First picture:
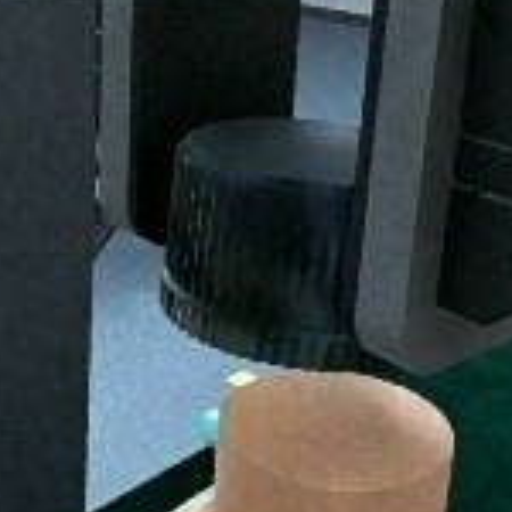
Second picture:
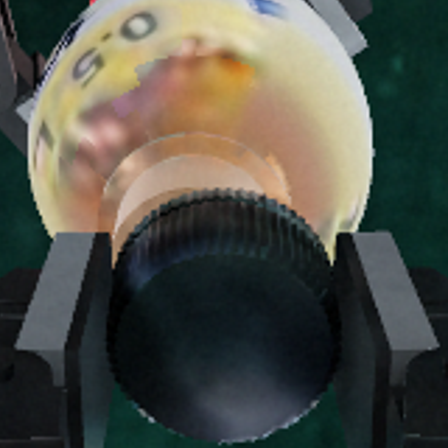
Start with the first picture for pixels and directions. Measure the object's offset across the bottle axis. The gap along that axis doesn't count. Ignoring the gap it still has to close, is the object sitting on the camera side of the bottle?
No
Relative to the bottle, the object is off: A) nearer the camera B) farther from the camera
B
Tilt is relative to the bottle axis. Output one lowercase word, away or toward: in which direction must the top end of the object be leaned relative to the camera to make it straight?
toward
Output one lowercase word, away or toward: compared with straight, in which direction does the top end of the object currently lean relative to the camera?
away
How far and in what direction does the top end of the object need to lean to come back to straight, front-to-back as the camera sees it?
1.8° toward the camera
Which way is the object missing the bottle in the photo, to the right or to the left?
It's missing it to the left.
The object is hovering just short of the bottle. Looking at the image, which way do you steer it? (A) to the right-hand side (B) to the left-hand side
A
